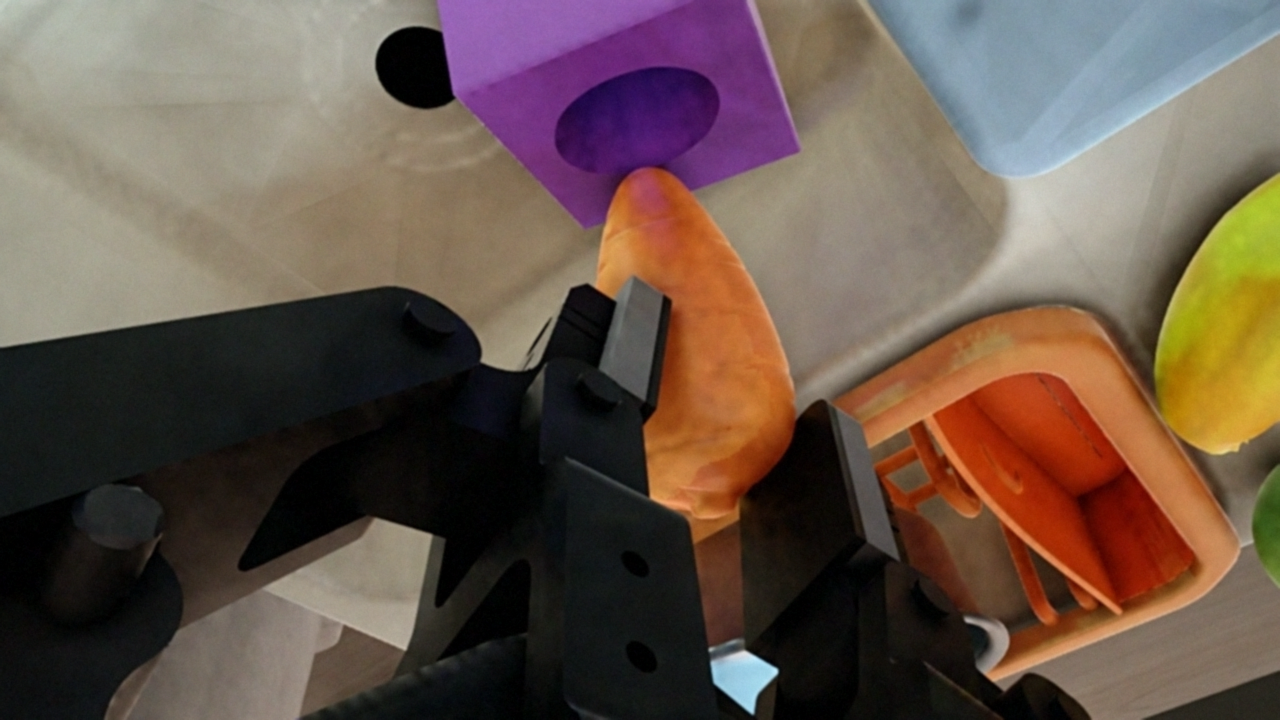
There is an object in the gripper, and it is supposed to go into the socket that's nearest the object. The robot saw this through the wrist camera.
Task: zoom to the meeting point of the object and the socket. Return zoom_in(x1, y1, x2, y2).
zoom_in(240, 0, 930, 690)
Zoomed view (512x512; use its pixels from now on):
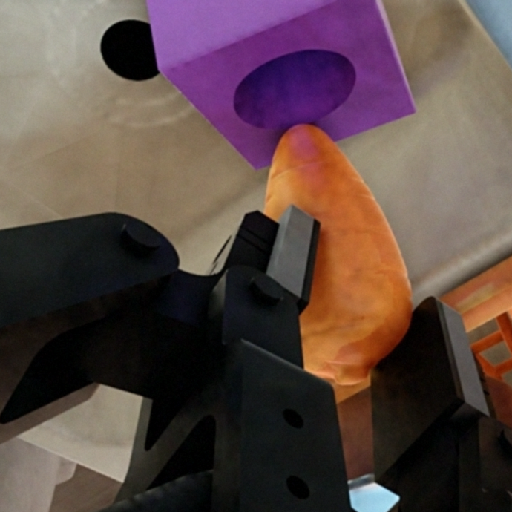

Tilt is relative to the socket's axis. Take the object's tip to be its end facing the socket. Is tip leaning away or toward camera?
toward

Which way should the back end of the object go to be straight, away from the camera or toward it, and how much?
Toward the camera, 4 degrees.

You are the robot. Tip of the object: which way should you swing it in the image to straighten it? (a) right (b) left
b

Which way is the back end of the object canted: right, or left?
It's canted left.

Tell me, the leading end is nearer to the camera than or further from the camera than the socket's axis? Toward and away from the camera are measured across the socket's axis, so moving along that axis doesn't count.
further

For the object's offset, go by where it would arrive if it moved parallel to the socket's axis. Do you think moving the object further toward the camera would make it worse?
No

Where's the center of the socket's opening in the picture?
(295, 92)

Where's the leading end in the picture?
(301, 127)

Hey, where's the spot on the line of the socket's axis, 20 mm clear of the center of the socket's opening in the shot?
(316, 175)

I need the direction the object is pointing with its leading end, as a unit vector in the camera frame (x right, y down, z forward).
[-0.19, -0.94, 0.27]

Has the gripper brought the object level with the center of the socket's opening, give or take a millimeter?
yes

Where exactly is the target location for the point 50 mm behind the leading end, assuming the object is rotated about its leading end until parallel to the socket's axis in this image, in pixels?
(352, 335)

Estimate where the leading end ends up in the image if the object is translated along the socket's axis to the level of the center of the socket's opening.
(301, 126)
